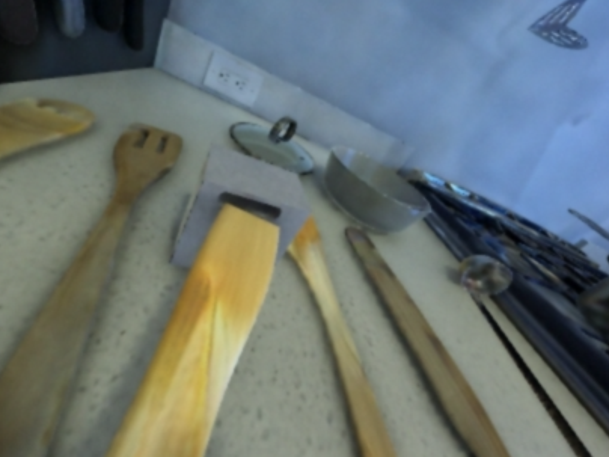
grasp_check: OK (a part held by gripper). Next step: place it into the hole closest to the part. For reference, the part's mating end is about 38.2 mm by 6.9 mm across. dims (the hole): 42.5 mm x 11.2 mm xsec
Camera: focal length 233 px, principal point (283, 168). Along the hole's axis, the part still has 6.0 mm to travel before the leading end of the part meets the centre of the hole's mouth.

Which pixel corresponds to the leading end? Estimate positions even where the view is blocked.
(252, 216)
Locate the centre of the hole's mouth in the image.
(250, 206)
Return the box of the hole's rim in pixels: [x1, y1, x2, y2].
[217, 192, 281, 219]
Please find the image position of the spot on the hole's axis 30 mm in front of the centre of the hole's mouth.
(252, 243)
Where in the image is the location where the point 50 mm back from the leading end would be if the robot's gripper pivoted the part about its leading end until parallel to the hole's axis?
(257, 294)
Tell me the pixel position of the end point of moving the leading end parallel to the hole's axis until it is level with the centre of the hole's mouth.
(251, 210)
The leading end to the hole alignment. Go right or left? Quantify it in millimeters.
Left, 0.7 mm
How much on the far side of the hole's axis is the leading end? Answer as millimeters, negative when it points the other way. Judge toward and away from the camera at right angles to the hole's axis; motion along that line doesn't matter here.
+3.0
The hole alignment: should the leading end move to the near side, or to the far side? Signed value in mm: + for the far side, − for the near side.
-3.0
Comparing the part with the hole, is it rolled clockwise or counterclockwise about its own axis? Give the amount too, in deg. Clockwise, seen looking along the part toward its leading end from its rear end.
Clockwise, 1 degree
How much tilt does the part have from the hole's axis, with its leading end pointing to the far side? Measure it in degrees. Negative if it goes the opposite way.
+7
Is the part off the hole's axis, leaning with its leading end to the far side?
Yes
